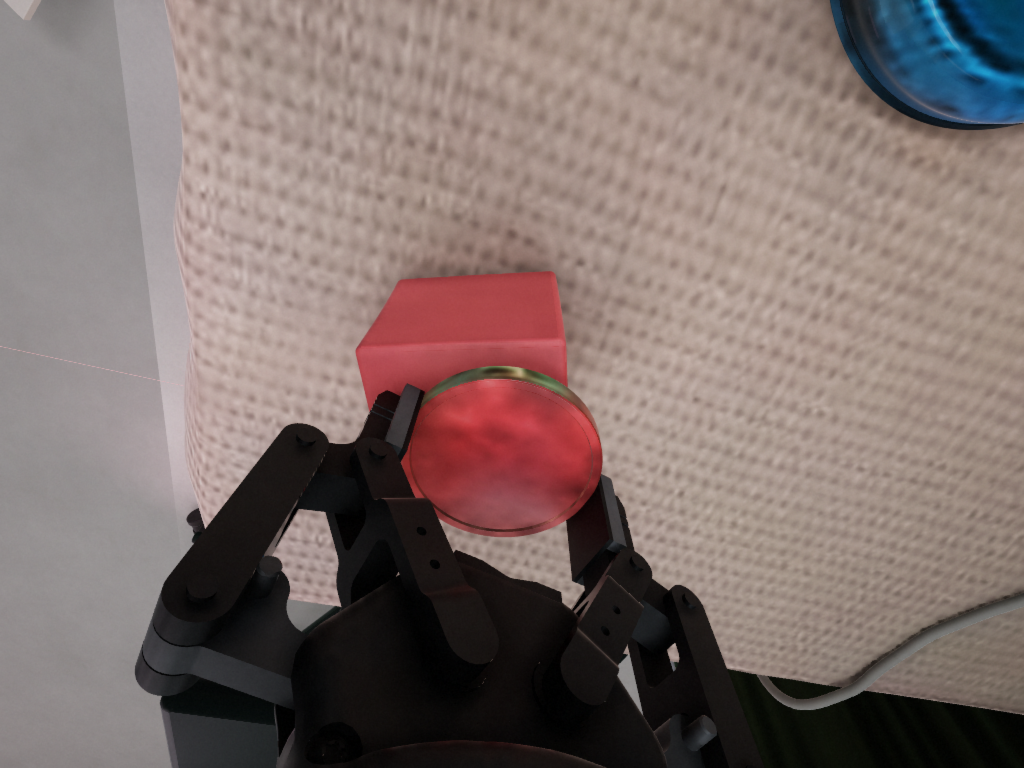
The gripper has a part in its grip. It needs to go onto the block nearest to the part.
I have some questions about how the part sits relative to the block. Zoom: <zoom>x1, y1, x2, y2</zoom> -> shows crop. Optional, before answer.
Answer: <zoom>140, 120, 700, 680</zoom>
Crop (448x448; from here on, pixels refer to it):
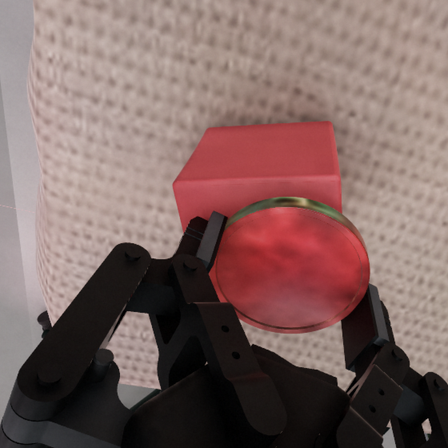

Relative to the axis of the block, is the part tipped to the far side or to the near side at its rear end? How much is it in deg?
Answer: 0.8° to the far side

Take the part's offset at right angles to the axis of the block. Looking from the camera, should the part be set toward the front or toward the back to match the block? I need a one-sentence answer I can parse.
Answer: It should be set toward the front.

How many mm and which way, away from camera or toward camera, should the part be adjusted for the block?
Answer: 4.6 mm toward the camera.
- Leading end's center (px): (289, 264)
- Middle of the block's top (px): (264, 251)
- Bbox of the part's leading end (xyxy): [211, 196, 367, 321]
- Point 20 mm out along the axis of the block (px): (260, 279)
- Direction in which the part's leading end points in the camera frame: [0.03, -0.51, 0.86]
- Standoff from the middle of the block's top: 0.0023 m
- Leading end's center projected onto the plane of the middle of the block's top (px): (289, 261)
